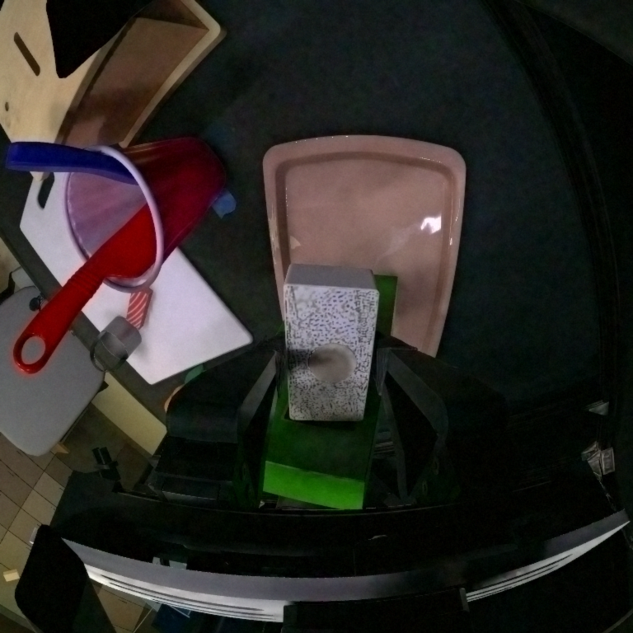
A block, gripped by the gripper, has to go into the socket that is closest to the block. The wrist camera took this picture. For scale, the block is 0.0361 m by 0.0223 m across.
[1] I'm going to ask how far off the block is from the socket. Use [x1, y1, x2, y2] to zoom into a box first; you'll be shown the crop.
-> [210, 260, 450, 500]
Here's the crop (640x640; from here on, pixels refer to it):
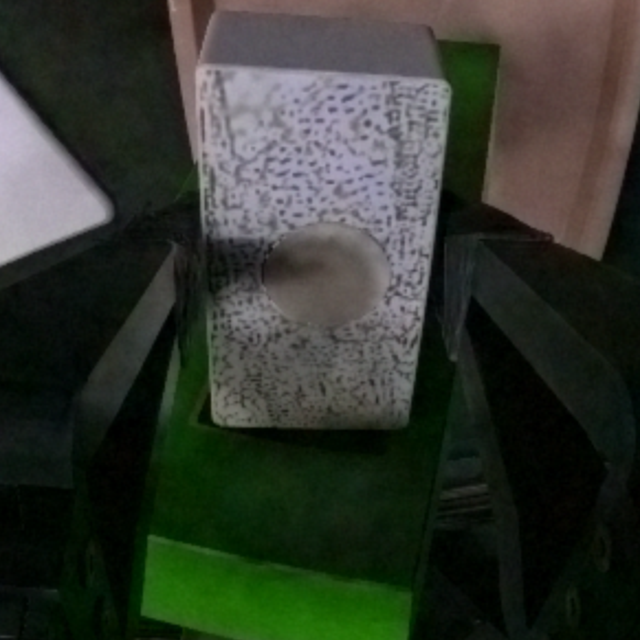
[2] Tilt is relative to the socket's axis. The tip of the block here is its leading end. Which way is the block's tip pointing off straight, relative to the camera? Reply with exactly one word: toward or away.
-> toward
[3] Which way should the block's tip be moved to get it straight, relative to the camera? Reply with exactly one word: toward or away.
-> away
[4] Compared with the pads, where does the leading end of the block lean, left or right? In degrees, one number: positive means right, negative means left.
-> 1
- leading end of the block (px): (310, 388)
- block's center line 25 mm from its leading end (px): (314, 290)
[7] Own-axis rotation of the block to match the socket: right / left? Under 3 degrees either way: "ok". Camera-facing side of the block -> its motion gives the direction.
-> left
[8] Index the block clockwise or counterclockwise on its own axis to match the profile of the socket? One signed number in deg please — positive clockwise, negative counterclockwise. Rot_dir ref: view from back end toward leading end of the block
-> 14
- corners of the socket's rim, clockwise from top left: (230, 337), (406, 363), (384, 459), (194, 425)
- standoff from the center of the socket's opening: 3 mm
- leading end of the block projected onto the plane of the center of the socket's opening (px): (311, 397)
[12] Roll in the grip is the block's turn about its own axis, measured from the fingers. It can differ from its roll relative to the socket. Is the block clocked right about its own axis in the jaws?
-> no
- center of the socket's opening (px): (302, 395)
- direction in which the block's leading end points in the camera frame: [-0.01, 0.86, 0.50]
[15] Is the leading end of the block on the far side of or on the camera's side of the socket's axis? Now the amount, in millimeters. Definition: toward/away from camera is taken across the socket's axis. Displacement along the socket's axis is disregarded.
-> 1 mm to the camera's side
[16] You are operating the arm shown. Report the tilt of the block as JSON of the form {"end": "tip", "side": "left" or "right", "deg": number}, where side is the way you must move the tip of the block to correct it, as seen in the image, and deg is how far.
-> {"end": "tip", "side": "right", "deg": 6}
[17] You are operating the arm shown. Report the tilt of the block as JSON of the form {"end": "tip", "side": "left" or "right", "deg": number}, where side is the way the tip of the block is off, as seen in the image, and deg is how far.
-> {"end": "tip", "side": "left", "deg": 6}
